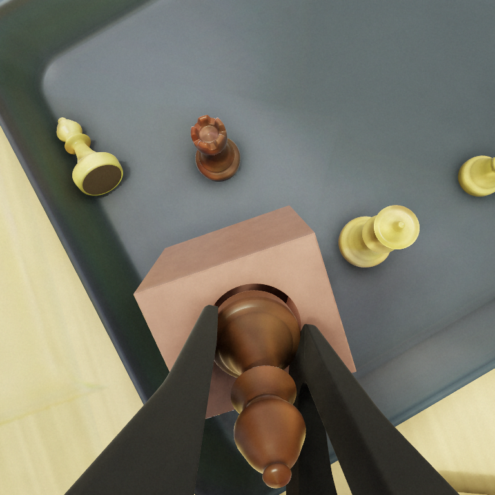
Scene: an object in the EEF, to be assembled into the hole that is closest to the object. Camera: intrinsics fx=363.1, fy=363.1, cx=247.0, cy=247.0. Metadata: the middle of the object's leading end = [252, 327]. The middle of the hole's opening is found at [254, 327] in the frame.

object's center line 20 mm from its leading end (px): [259, 369]
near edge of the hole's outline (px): [249, 283]
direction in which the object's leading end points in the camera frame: [-0.07, -0.30, 0.95]
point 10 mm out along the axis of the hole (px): [256, 344]
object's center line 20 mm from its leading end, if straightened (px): [256, 367]
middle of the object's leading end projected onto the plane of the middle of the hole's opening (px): [252, 321]
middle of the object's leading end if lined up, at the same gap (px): [254, 333]
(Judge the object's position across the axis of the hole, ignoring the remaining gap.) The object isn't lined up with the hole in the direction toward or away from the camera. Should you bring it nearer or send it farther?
Farther
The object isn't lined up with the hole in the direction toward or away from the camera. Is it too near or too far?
Too near
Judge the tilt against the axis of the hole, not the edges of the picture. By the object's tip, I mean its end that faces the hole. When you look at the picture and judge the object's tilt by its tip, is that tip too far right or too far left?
The tip is too far left.
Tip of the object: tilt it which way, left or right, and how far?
2° to the right
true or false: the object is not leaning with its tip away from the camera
true
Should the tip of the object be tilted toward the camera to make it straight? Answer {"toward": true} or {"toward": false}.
{"toward": false}
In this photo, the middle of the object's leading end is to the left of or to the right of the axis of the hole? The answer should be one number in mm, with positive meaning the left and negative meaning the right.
+0.4
